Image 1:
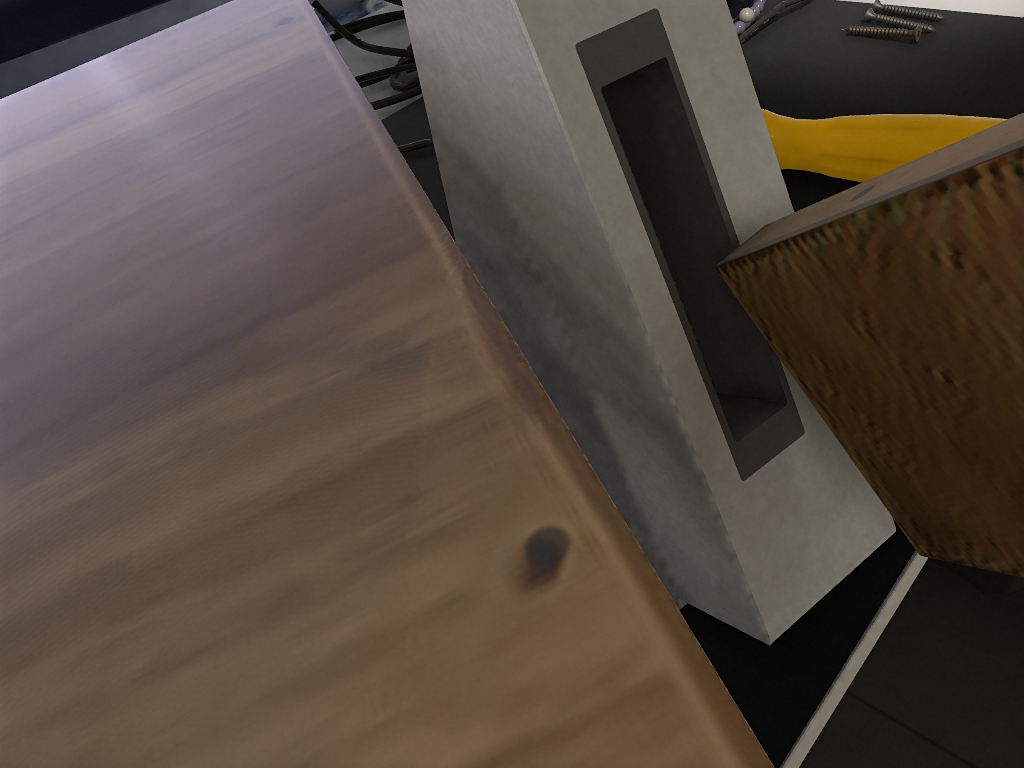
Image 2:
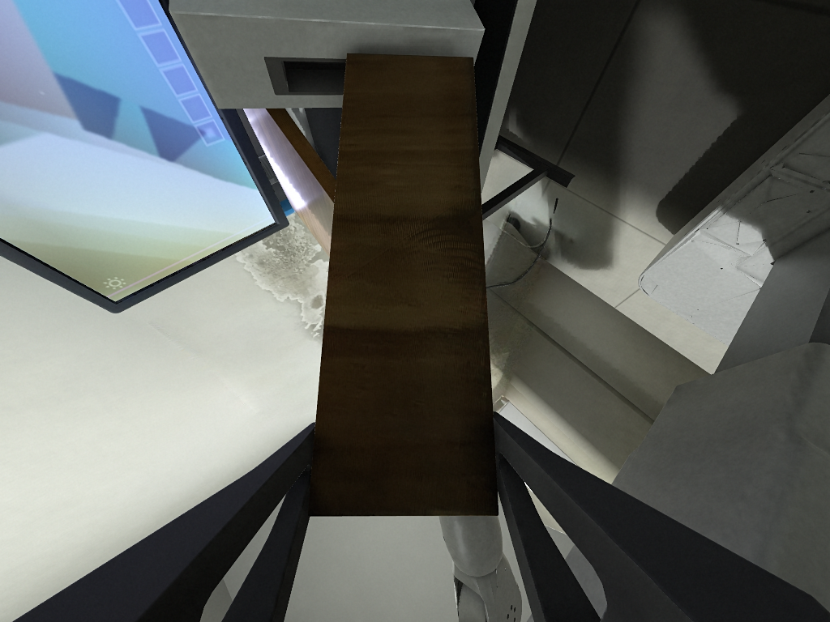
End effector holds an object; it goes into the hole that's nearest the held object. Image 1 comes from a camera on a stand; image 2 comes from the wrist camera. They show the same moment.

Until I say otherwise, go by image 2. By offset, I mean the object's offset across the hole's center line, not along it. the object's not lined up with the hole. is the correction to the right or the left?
to the left

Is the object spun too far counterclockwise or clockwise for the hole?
Counterclockwise

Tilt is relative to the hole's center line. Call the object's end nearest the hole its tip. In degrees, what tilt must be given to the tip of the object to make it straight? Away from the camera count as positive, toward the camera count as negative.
+2°

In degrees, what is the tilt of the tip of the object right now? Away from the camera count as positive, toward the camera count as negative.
-2°

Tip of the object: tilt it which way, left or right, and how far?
15° to the left

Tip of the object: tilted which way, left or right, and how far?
15° to the right
